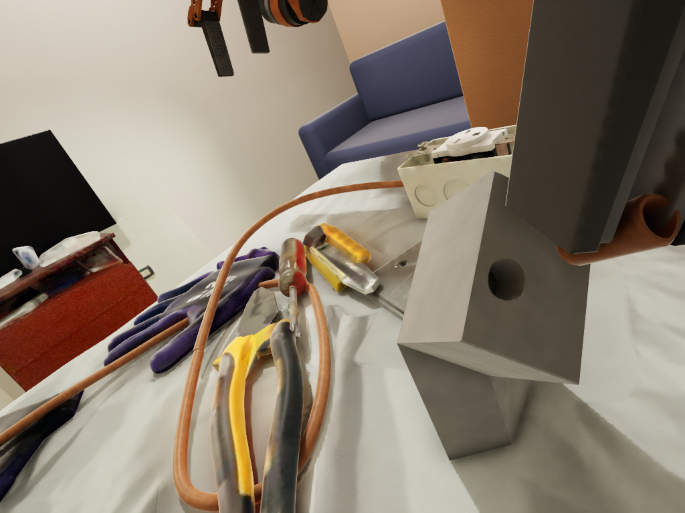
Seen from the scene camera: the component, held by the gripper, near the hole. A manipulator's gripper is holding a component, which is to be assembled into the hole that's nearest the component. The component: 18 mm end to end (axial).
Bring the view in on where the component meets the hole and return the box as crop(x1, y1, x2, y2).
crop(390, 110, 680, 400)
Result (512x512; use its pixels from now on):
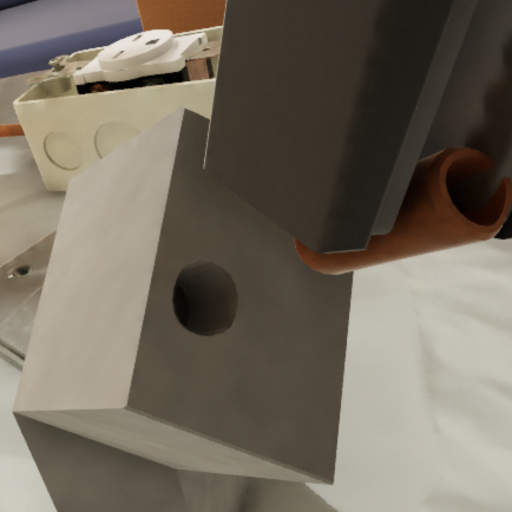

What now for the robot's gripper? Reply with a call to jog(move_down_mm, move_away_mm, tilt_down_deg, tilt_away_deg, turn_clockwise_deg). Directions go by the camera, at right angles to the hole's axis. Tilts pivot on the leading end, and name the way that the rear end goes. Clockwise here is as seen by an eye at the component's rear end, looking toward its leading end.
jog(3.3, 1.5, 1, 7, 0)
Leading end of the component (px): [321, 238]
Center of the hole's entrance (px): [205, 298]
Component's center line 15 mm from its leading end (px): [448, 198]
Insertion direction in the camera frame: [-0.29, 0.22, 0.93]
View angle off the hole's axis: 41°
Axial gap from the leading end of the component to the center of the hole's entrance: 22 mm
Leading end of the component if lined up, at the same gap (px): [342, 264]
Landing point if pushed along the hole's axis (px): [189, 277]
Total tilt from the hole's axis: 7°
